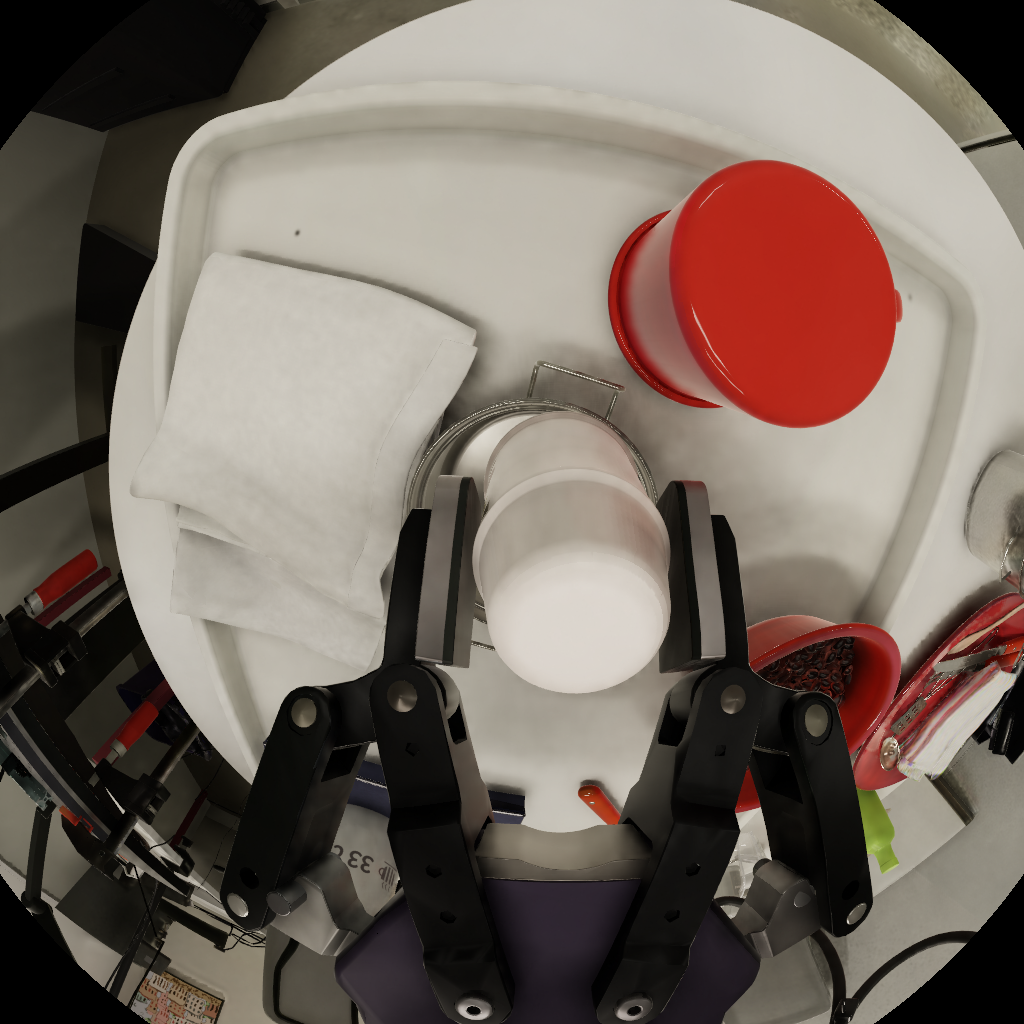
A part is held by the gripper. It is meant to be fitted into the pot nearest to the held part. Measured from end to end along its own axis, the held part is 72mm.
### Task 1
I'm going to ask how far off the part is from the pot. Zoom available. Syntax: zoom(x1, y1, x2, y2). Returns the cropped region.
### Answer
zoom(310, 190, 920, 800)
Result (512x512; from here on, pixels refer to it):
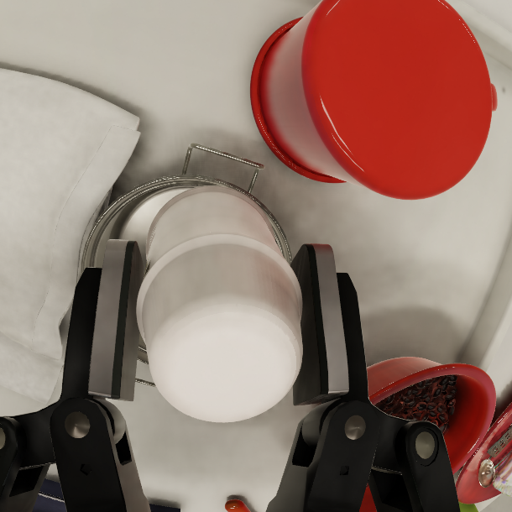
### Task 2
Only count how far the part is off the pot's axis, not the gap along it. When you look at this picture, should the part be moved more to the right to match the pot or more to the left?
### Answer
left
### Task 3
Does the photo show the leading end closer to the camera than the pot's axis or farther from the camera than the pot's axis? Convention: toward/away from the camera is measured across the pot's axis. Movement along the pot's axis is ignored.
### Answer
Closer
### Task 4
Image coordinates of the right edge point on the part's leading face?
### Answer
(274, 247)
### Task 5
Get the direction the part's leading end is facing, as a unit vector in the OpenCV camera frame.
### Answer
[0.06, -0.36, 0.93]
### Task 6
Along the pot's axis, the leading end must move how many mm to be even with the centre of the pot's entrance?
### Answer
28.0 mm
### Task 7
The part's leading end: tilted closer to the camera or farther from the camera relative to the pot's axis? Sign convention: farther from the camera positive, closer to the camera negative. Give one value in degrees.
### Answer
1
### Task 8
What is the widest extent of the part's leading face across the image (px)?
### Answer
128 px
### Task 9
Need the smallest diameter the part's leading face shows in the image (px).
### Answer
121 px
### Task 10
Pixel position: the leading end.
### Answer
(210, 249)
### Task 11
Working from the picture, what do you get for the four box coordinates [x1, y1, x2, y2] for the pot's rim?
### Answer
[84, 179, 290, 369]
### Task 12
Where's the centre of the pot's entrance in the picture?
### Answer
(186, 285)
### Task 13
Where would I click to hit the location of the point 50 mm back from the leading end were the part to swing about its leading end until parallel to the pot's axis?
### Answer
(220, 320)
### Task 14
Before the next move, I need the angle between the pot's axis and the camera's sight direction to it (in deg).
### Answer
24°
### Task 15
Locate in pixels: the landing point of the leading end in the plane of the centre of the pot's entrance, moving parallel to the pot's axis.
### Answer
(207, 228)
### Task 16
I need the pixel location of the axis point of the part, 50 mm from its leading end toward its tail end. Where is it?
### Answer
(220, 318)
